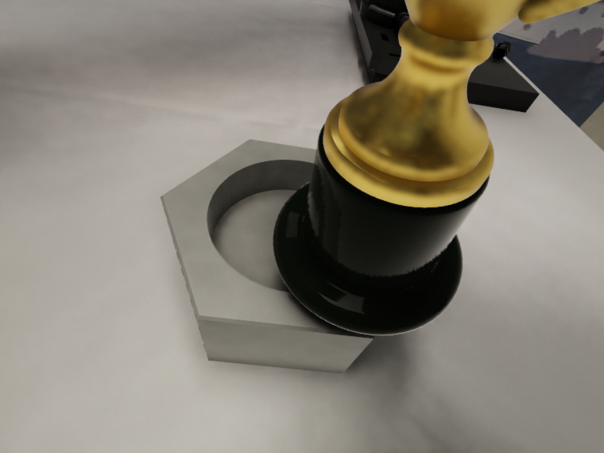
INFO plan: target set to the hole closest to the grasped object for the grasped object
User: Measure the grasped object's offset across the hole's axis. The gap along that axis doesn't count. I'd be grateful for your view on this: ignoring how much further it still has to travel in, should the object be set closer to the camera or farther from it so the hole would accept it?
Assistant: farther
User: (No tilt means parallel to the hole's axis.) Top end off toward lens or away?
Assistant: toward
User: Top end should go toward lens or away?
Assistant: away
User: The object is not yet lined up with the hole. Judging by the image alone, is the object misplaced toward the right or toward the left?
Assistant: Toward the right
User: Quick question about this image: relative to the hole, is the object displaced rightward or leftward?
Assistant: It's displaced rightward.
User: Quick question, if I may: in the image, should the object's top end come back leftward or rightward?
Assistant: It should come back 4° rightward.
